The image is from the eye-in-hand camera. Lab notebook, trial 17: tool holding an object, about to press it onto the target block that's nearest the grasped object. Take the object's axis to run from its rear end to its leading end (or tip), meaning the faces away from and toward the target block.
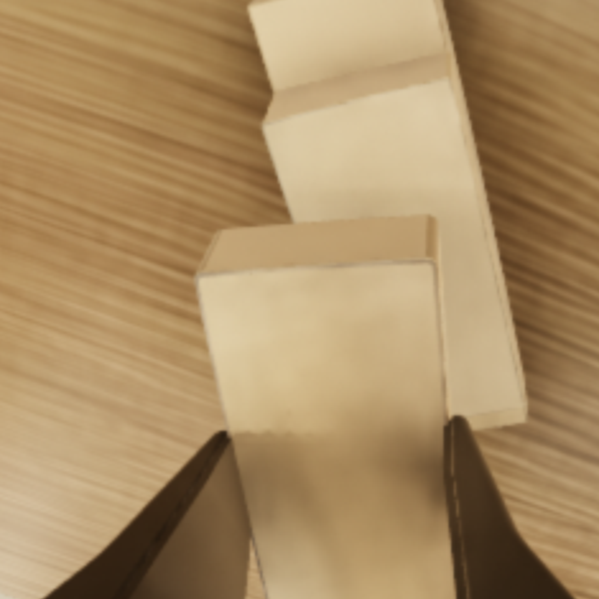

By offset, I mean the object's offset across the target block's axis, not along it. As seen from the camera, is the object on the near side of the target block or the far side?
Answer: far
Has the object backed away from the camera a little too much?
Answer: Yes
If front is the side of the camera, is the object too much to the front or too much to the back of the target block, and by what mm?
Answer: Too much to the back, 10.1 mm.
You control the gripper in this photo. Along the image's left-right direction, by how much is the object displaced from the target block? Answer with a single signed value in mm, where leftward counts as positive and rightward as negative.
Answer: +5.7 mm
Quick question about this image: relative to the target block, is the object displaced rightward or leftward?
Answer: It's displaced leftward.
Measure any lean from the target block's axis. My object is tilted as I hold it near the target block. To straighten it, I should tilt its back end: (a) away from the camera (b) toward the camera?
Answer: a
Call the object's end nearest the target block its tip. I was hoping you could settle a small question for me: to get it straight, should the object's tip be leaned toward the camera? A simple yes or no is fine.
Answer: Yes
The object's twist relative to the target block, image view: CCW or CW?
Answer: CW
